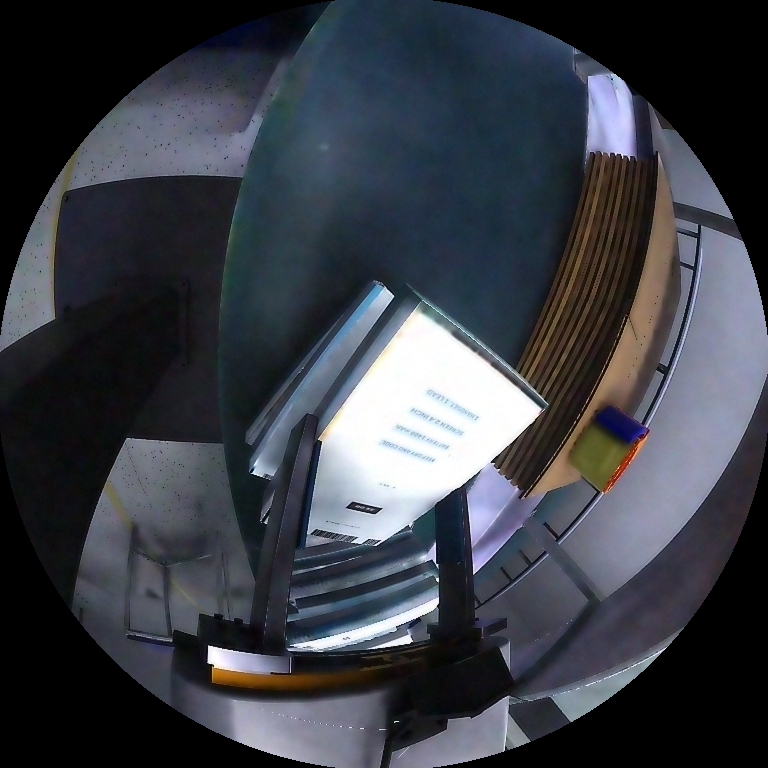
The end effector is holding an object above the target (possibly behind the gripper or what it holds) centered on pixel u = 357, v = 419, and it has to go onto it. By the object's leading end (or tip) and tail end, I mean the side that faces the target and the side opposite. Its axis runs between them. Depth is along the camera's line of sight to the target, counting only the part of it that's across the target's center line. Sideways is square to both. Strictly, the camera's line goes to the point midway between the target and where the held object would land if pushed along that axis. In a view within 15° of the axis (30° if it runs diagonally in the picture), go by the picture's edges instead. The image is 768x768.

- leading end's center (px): (382, 445)
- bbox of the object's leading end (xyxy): [264, 282, 524, 519]
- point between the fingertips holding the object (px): (389, 458)
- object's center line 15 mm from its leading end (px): (386, 466)
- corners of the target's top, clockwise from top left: (384, 286), (463, 363), (342, 501), (248, 472)
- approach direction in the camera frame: [-0.38, -0.46, 0.80]
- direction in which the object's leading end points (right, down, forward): [-0.15, -0.56, 0.82]
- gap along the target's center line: 38.8 mm
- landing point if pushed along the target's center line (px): (360, 408)
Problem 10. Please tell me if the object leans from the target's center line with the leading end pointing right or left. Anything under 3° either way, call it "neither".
right
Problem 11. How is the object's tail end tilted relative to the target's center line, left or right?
left
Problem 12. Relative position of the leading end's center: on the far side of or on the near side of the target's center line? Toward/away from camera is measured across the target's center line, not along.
near side
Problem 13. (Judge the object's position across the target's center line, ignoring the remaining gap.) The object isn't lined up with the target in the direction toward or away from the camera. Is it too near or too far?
Too near
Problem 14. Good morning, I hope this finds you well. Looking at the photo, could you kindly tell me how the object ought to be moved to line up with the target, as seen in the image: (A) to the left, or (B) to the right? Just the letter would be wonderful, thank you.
A
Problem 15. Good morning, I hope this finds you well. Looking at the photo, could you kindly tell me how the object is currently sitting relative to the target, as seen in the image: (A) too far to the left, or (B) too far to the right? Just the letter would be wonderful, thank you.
B
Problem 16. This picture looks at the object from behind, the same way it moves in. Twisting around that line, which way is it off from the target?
Counterclockwise.
